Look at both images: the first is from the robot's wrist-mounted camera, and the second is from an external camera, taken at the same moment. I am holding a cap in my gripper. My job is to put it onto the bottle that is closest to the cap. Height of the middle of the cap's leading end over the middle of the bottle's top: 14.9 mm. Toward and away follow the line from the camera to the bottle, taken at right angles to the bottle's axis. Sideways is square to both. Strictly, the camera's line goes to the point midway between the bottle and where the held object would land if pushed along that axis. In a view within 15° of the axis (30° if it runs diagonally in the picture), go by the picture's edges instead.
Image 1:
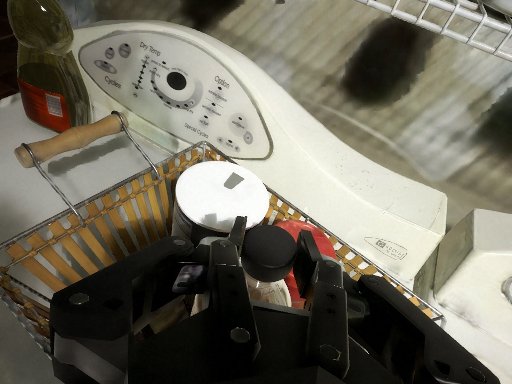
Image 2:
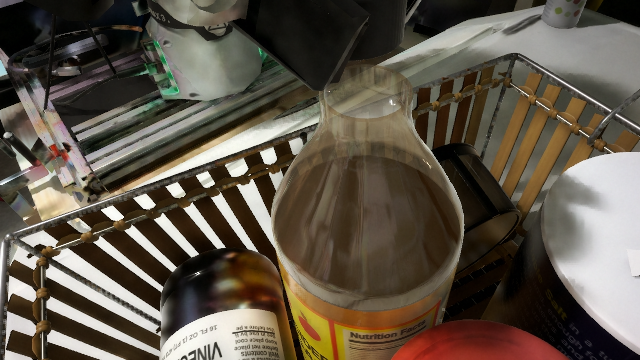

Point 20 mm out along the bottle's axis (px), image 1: (271,244)
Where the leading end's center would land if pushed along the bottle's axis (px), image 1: (260,272)
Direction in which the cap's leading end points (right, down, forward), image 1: [-0.15, 0.71, 0.69]
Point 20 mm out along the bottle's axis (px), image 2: (367,20)
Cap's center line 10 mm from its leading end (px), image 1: (270,248)
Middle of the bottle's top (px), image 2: (366,90)
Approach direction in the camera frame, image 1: [-0.25, 0.68, 0.69]

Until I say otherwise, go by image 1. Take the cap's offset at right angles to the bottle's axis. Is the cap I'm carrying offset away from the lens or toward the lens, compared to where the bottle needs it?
It's offset toward the lens.

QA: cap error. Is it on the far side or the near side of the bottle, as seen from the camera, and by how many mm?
Near side, 6.7 mm
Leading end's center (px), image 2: (344,33)
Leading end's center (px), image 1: (266,259)
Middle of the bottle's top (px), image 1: (262,263)
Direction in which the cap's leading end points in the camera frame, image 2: [0.00, 0.73, 0.68]
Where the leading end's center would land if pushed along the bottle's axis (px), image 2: (345,82)
